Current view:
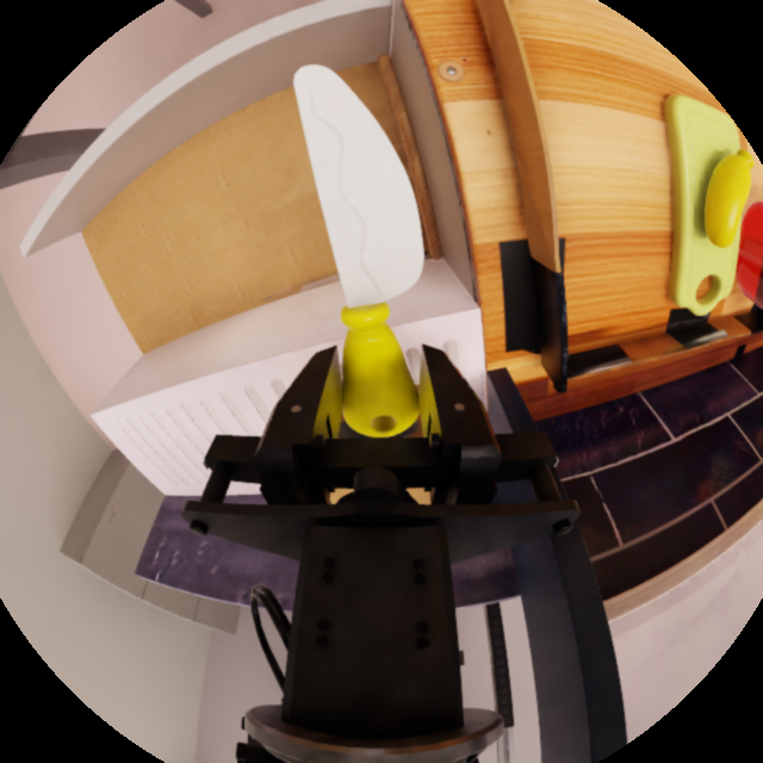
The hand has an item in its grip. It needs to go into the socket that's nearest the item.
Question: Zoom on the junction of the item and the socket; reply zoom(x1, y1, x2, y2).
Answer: zoom(190, 150, 570, 530)
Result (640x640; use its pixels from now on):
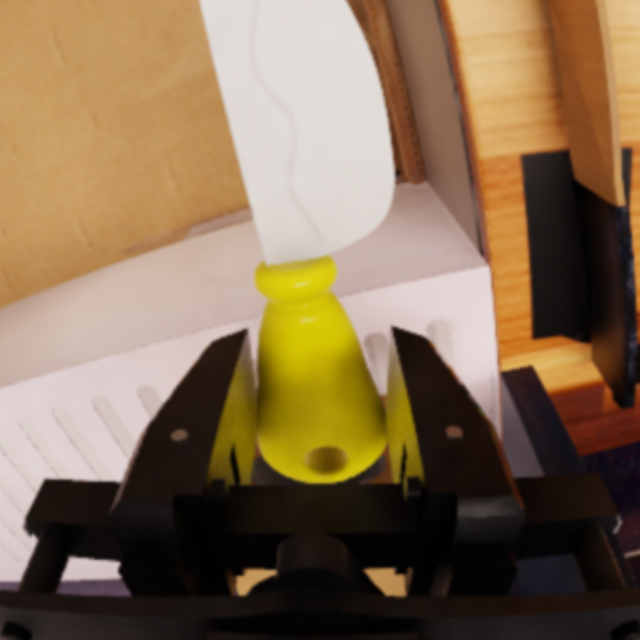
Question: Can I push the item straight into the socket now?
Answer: Not yet. Swing the item's back end 3.6° right and 2.1° closer to the camera, pivoting on its leading end. Move the item 3.2 mm left and 6.1 mm farther from the camera. Then push it straight in.
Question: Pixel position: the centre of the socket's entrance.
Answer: [316, 466]
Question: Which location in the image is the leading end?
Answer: [329, 475]
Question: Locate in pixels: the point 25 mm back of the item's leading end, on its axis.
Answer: [317, 400]
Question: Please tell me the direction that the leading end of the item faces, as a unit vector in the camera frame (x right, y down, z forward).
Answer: [0.11, 0.81, 0.58]
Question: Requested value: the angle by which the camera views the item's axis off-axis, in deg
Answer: 45.1
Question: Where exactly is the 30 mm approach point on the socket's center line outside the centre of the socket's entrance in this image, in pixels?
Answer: [309, 379]
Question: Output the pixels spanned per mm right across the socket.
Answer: 3.6
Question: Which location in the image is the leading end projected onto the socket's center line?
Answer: [316, 460]
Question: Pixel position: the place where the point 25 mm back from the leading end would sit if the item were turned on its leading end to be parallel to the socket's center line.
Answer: [324, 401]
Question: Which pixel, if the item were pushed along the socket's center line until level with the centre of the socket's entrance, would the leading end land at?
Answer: [329, 482]
